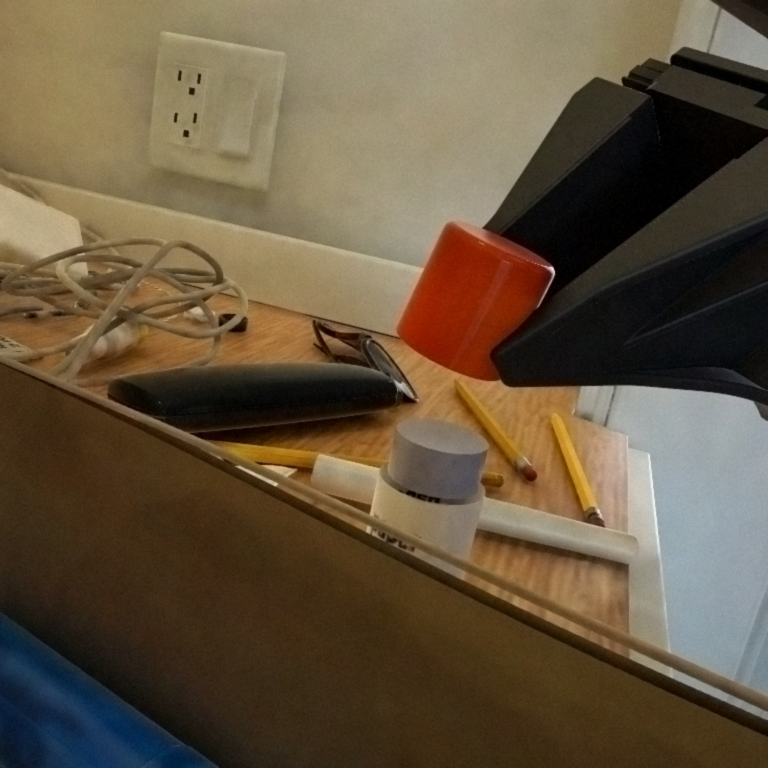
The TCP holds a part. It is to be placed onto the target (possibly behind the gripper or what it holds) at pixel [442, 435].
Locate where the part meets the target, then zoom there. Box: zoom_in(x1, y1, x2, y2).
zoom_in(330, 160, 650, 480)
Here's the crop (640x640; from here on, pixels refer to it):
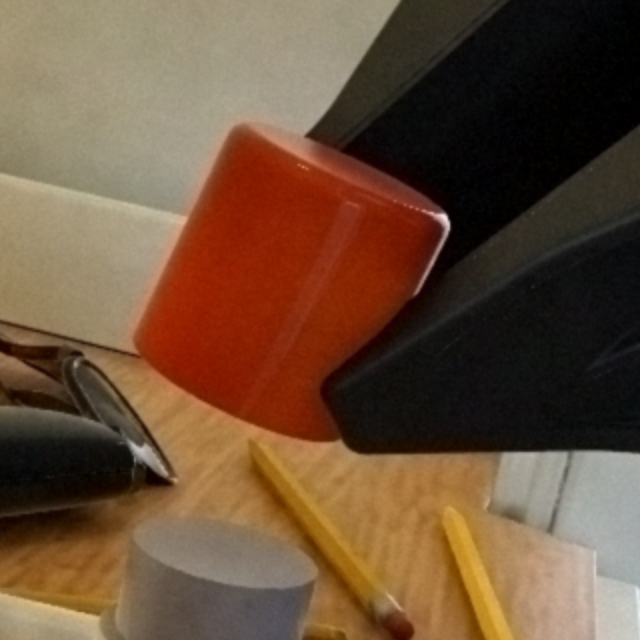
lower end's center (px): (238, 385)

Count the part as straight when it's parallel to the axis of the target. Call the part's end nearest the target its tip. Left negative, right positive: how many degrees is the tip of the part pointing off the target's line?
-13°

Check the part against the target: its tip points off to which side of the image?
Left
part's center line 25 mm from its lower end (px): (333, 186)

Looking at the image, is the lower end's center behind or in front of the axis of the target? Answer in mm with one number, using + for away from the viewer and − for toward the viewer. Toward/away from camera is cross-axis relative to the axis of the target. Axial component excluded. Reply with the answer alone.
+3.6

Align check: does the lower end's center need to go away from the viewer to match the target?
no
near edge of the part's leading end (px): (229, 416)
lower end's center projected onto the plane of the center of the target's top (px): (205, 536)
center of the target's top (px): (224, 550)

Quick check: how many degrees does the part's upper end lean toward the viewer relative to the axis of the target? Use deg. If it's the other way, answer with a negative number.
+2

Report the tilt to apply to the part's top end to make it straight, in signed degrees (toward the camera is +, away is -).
-2°
